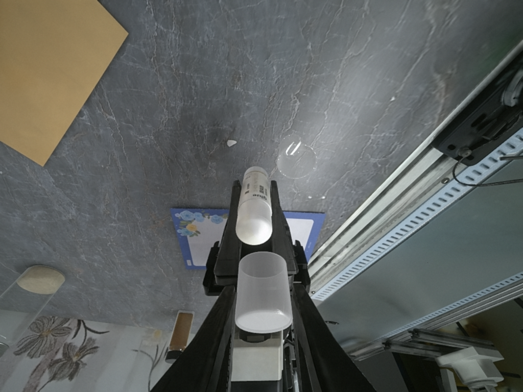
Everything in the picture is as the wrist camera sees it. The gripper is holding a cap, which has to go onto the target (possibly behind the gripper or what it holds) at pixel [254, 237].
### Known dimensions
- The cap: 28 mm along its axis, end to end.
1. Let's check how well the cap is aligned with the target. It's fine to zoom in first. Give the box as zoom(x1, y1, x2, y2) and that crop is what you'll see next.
zoom(180, 220, 330, 370)
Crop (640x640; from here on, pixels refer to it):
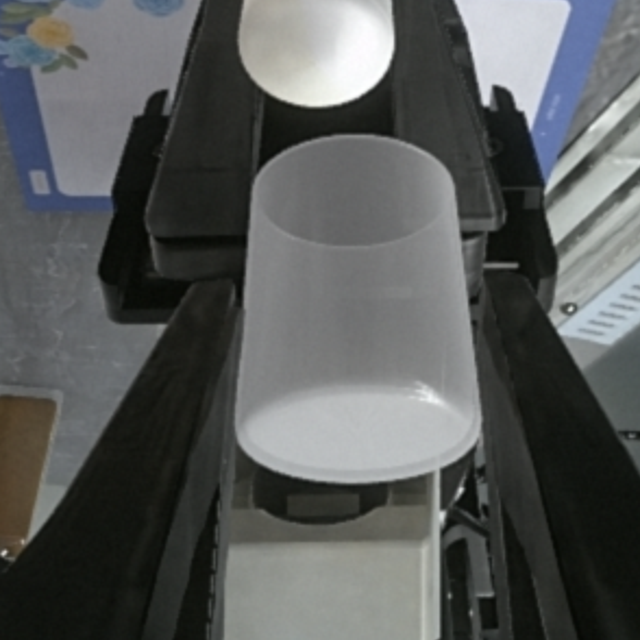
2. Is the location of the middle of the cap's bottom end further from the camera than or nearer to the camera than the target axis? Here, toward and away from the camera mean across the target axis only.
Nearer
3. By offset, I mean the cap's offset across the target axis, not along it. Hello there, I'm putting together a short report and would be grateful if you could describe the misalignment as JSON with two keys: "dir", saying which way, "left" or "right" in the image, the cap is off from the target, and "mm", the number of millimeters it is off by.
{"dir": "right", "mm": 4.4}
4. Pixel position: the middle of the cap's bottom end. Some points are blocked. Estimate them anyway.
[353, 195]
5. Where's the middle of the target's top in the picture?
[319, 76]
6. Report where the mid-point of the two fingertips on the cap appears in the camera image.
[357, 334]
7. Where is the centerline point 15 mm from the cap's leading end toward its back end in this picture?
[355, 314]
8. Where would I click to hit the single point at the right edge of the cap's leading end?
[453, 194]
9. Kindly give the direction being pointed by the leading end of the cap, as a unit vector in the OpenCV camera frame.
[-0.01, -0.62, 0.78]
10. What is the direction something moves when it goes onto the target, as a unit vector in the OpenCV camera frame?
[-0.02, -0.62, 0.79]
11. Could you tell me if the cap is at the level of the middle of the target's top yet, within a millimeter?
No
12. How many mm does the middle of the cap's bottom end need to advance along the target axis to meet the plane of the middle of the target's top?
20.9 mm
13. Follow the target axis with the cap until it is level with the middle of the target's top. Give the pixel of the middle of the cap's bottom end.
[350, 68]
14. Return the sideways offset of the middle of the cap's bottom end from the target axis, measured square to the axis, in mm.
4.8
